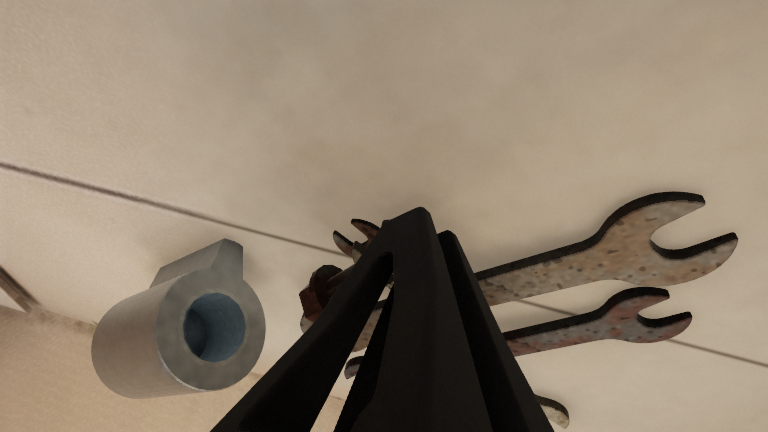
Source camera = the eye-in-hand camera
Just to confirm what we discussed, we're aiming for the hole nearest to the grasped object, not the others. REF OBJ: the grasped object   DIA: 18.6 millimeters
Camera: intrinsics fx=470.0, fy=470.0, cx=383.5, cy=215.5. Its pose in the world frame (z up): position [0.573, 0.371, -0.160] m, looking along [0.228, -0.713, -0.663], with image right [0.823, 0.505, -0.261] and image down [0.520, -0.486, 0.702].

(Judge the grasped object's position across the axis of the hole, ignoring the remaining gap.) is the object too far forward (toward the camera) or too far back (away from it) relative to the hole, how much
too far back, 11.9 mm

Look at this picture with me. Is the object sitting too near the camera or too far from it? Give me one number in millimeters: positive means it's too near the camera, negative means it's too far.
-11.9 mm

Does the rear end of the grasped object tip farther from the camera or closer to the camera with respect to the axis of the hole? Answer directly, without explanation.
Farther

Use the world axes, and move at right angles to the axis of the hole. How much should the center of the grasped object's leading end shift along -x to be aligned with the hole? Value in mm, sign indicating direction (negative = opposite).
+8.9

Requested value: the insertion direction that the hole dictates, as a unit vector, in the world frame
[-0.34, -0.94, 0.00]

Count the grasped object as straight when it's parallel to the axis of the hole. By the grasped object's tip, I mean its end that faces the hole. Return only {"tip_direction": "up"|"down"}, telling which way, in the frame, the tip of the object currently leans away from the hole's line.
{"tip_direction": "down"}

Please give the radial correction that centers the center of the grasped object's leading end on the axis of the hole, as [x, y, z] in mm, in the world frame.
[-8.9, 3.2, 7.4]
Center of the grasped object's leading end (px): (317, 305)
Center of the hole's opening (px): (216, 326)
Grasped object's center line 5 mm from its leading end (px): (328, 298)
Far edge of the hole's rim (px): (245, 319)
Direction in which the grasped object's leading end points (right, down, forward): [-0.73, 0.48, 0.48]
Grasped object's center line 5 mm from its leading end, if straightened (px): (329, 302)
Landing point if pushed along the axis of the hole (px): (247, 323)
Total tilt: 13 degrees
